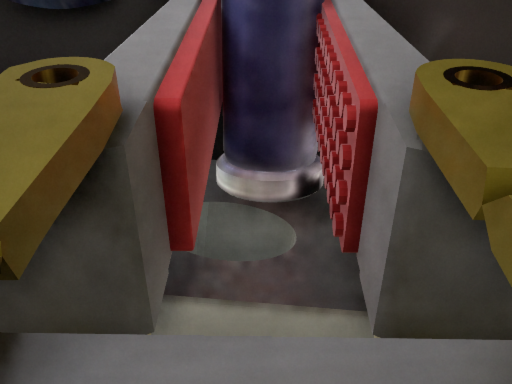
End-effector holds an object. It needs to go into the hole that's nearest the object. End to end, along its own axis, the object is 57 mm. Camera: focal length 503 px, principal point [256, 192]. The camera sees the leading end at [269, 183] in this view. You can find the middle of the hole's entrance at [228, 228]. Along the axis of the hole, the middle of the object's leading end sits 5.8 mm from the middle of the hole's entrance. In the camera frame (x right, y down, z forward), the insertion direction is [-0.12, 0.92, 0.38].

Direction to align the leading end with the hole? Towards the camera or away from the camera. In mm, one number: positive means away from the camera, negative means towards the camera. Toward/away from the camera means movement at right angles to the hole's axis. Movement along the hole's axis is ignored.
-12.6
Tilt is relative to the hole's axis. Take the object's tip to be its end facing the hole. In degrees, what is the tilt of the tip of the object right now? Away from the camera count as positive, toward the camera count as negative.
+2.9°
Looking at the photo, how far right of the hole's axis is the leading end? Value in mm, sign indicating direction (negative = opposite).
+7.4
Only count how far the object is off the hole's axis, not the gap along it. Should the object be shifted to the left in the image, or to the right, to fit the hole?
It should be shifted to the left.
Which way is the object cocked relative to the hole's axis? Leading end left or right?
right
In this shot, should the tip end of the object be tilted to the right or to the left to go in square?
It should be tilted to the left.
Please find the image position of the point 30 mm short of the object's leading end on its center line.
[272, 41]
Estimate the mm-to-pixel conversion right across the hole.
5.0
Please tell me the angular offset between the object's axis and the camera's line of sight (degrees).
65.8°
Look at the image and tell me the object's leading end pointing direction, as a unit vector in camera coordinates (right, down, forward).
[-0.01, 0.90, 0.43]
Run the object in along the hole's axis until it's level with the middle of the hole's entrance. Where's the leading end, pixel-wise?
[266, 207]
